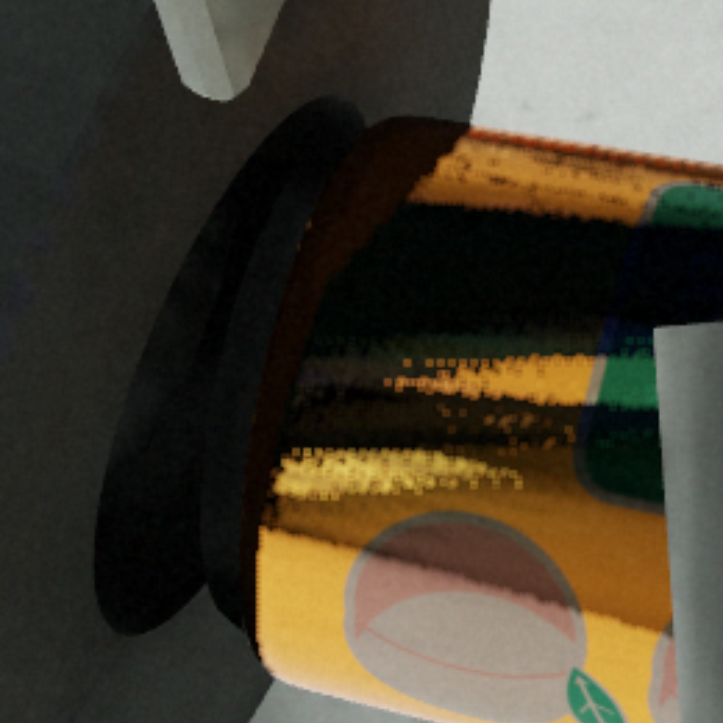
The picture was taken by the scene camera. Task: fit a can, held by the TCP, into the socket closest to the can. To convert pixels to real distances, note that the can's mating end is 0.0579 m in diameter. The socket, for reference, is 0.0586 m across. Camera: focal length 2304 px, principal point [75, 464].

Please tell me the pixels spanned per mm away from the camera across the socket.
3.0
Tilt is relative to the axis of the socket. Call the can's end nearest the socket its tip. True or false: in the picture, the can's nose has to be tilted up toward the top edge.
True
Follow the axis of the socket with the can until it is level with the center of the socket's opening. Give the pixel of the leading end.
[243, 371]
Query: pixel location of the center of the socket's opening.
[240, 371]
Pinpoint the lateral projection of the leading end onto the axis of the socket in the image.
[279, 387]
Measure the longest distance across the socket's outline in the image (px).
581
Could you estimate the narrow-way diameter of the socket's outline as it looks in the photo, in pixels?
175
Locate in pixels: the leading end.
[282, 387]
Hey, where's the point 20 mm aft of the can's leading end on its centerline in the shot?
[475, 427]
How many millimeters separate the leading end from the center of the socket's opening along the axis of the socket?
4.5 mm
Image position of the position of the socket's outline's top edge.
[353, 102]
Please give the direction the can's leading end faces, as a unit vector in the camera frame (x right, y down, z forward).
[-0.91, -0.21, 0.35]
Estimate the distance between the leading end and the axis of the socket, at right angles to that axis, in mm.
1.1
